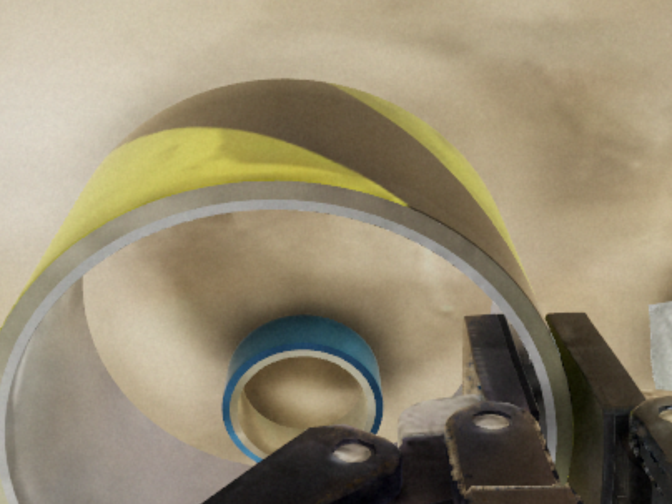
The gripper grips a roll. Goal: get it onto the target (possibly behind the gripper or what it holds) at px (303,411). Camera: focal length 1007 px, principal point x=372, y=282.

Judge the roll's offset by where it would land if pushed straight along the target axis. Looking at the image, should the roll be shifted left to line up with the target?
No

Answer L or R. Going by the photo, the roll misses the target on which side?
L

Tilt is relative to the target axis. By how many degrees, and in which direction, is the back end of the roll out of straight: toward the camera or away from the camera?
3°, toward the camera

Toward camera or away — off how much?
31.2 mm toward the camera.

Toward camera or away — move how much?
31.2 mm away from the camera.

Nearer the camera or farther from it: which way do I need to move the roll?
Farther from it.
